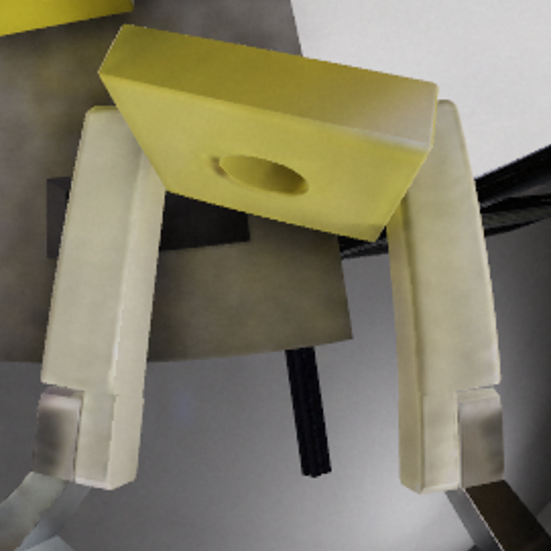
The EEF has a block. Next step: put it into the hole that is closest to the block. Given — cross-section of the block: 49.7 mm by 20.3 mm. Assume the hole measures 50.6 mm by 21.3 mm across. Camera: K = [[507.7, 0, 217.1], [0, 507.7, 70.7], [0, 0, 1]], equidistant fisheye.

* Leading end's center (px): (279, 178)
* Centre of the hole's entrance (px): (141, 209)
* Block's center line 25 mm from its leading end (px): (277, 129)
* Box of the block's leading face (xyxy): [165, 118, 390, 243]
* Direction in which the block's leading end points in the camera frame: [0.12, 0.55, 0.82]
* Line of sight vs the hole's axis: 19°
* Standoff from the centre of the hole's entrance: 2.8 mm
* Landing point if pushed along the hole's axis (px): (279, 181)
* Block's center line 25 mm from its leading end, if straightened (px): (278, 144)
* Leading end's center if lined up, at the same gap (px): (138, 207)
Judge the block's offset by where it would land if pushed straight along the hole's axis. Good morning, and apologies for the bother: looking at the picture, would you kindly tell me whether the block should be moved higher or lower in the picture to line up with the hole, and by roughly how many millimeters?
Lower, by 6.3 mm
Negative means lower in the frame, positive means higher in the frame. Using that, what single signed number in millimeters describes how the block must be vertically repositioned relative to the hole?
-6.3 mm
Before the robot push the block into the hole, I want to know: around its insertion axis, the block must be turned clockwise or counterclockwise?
Counterclockwise
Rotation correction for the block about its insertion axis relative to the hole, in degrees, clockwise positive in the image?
-23
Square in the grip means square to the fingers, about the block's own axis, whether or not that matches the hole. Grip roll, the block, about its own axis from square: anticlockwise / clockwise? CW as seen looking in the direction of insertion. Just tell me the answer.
Clockwise
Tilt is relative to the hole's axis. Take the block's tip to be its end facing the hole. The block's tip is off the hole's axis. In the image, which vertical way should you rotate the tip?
Up
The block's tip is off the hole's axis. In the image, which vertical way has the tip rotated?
Down
